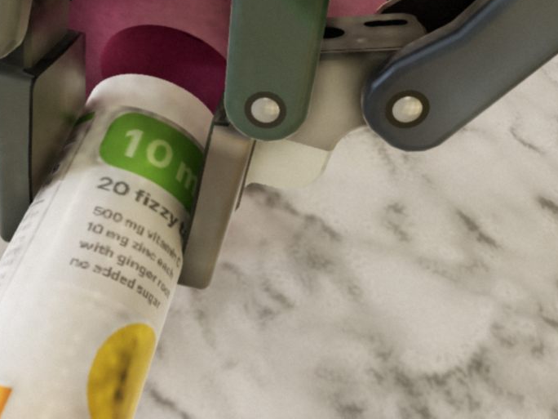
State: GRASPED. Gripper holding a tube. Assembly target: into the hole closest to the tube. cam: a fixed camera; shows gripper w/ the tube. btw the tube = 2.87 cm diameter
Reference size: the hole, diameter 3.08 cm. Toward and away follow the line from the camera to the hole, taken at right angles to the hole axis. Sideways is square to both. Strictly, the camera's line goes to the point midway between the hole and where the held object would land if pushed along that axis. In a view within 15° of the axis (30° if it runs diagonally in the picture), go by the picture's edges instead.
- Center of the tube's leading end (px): [155, 125]
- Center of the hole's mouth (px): [171, 85]
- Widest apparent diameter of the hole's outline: 150 px
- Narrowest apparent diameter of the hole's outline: 99 px
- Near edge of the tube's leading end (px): [173, 83]
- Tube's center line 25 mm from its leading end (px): [114, 223]
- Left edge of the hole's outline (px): [101, 53]
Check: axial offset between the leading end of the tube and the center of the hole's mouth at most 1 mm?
No
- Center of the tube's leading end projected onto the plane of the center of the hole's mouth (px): [166, 100]
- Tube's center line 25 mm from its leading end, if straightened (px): [114, 223]
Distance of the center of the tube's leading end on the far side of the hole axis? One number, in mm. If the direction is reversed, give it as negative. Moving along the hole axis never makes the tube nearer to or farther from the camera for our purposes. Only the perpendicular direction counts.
5
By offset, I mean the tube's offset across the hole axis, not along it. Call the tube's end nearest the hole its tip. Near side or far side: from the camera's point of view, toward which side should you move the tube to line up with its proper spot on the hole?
Near side
